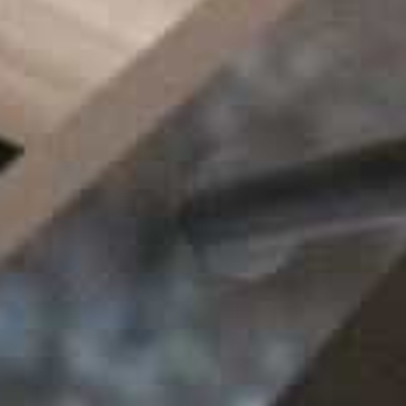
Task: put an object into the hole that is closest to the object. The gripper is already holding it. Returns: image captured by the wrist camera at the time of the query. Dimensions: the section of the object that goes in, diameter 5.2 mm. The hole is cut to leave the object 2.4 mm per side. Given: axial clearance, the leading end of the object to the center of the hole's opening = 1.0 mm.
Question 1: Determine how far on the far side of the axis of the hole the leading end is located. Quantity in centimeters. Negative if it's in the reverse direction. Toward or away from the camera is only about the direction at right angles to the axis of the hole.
-0.43
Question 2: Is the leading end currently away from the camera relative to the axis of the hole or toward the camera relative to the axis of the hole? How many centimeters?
toward, 0.43 cm
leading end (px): (196, 220)
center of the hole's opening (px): (243, 212)
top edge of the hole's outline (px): (229, 147)
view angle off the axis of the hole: 22.2 degrees
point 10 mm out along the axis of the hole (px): (293, 201)
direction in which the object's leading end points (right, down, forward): [-0.39, 0.21, 0.90]
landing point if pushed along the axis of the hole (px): (191, 221)
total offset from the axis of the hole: 0.43 cm
